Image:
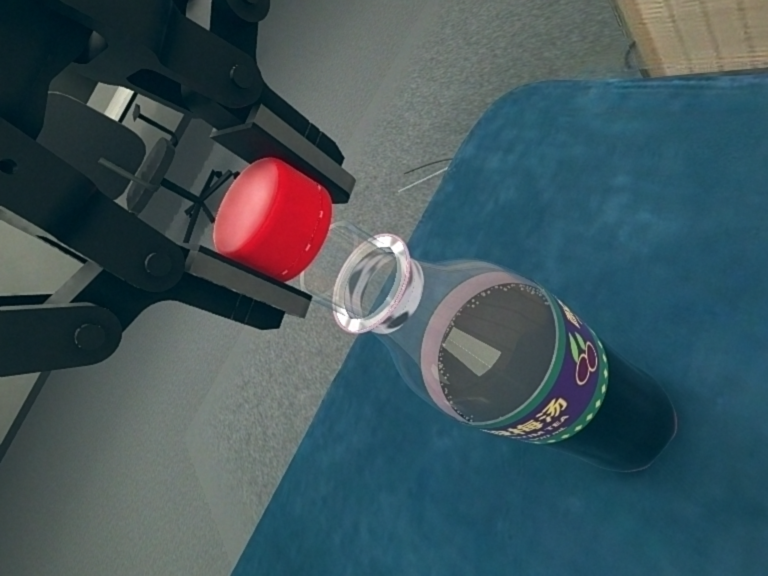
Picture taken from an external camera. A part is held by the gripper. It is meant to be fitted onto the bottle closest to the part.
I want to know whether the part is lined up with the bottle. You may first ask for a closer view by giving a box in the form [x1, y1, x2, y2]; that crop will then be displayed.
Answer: [170, 130, 370, 330]
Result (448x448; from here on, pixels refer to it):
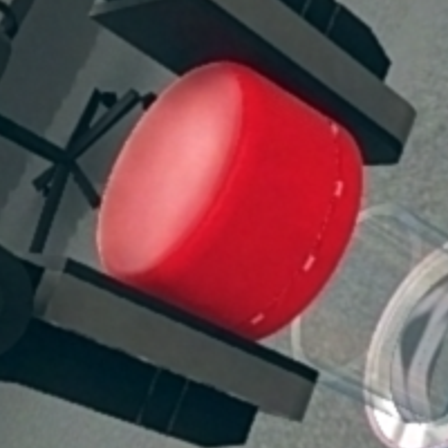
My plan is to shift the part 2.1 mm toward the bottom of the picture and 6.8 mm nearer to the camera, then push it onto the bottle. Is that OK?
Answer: Not yet. Swing the part's tail end 5° further from the camera, pivoting on its leading end. Then make that move, and slide it straight on.
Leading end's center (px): [278, 230]
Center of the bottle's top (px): [352, 290]
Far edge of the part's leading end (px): [225, 202]
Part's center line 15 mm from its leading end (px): [179, 176]
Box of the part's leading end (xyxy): [201, 122, 364, 343]
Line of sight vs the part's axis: 59°
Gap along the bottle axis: 9.8 mm
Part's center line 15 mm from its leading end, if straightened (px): [176, 173]
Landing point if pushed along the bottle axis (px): [337, 263]
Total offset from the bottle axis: 7.1 mm
